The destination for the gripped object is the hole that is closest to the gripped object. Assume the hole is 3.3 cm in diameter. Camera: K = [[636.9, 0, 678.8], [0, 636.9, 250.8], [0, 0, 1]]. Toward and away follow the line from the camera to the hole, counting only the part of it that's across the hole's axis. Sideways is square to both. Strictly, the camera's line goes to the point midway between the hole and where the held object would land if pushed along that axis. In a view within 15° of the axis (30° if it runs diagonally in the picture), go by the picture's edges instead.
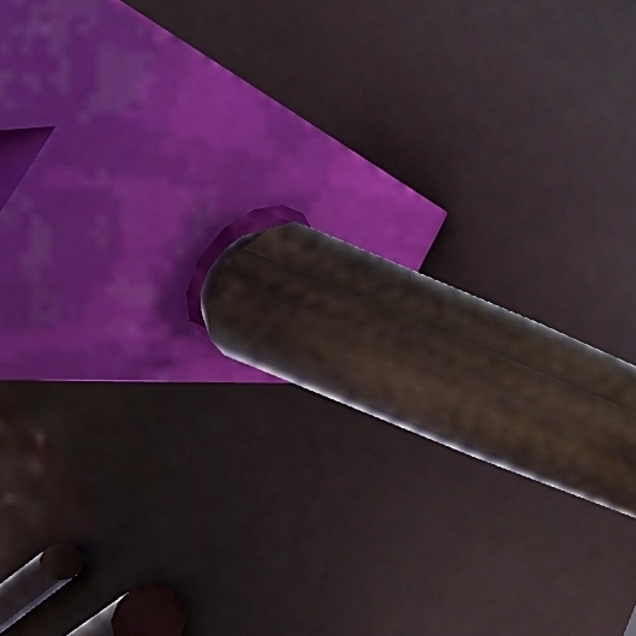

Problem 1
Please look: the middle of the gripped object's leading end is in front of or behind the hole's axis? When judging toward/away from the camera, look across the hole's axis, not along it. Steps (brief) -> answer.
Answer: Leading end at (243, 277), hole at (257, 273)
Gap along the axis ≈ 8.7 mm
Pushed straight in, it lands at (208, 261)
Its miss has a component of 47.7 px toward the viewer
Scale that way ≈ 3.43 px/mm
Offset = 47.7 / 3.43 = 13.9 mm
Final answer: In front

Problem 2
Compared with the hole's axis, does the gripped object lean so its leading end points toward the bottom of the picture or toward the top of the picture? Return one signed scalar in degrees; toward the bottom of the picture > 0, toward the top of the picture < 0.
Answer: 2

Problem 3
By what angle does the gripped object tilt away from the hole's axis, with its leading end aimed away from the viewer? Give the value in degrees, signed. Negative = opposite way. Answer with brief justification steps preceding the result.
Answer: If it were straight, the gripped object would be seen about 52° from end-on
It's seen about 57° from end-on
Its tail end leans 57 - 52 = 5° away from the viewer, so its leading end points toward the viewer
Final answer: -5
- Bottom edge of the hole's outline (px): (211, 340)
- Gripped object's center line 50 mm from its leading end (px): (470, 372)
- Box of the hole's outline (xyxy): [186, 205, 313, 340]
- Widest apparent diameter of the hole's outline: 157 px
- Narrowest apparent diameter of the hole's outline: 99 px
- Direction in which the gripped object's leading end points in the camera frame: [-0.93, -0.37, 0.05]
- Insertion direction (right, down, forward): [-0.92, -0.38, 0.14]
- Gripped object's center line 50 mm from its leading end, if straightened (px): (460, 378)
